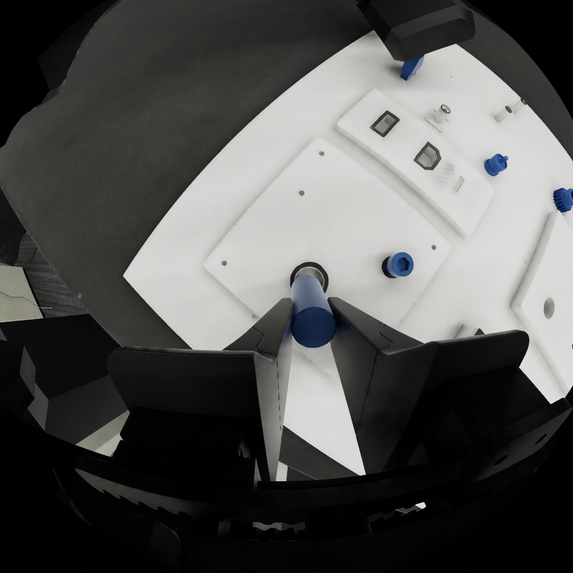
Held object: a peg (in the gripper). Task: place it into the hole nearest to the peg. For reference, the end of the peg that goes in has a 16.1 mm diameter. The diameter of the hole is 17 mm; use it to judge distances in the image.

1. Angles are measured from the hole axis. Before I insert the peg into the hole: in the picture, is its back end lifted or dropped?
Dropped

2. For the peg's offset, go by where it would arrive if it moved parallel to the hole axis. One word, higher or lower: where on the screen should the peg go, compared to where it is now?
higher

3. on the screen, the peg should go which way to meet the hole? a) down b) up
b

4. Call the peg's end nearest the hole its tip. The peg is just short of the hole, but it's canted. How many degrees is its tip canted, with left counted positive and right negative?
+2°

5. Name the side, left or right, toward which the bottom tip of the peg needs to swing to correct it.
right

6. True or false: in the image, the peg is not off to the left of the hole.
False

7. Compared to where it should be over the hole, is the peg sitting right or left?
left
